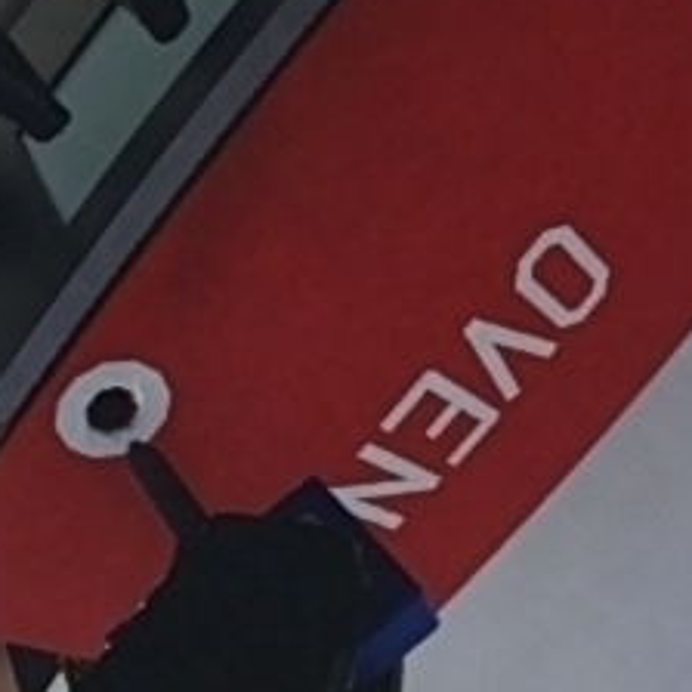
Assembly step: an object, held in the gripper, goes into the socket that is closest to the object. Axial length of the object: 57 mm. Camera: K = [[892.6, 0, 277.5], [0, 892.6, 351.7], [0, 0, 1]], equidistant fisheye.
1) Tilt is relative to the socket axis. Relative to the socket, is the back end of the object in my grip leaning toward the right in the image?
Yes
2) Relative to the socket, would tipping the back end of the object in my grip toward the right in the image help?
No
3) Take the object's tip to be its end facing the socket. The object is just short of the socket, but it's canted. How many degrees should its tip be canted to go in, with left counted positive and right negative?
-6°
